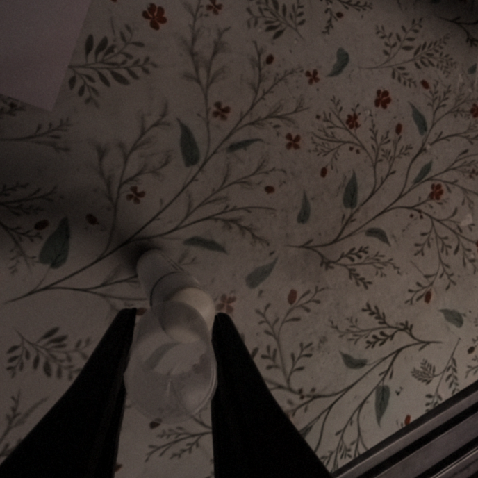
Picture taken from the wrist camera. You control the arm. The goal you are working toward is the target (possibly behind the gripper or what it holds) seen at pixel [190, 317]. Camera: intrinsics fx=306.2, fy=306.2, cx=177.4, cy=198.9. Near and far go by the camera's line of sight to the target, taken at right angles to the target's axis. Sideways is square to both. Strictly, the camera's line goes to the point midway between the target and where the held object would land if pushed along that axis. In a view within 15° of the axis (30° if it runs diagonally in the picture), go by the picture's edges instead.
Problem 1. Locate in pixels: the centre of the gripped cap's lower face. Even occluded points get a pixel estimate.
(171, 338)

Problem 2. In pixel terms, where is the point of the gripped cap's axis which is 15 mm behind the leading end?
(171, 358)

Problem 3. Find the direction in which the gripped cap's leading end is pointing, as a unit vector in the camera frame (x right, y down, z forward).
[-0.01, 0.05, 1.00]

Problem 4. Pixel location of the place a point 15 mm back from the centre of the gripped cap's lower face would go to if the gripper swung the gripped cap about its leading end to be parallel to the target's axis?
(182, 360)

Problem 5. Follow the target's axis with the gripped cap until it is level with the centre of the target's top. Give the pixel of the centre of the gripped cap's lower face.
(165, 324)

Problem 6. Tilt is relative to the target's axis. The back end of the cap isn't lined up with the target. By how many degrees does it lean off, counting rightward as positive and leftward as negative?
-9°

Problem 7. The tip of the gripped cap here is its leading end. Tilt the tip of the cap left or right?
Left

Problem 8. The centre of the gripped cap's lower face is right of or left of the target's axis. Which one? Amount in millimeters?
9.7 mm left

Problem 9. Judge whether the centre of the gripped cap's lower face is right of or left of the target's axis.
left

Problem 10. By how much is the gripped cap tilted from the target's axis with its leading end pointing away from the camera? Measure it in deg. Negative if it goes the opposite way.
9

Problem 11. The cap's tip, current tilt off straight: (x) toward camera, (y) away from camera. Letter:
y
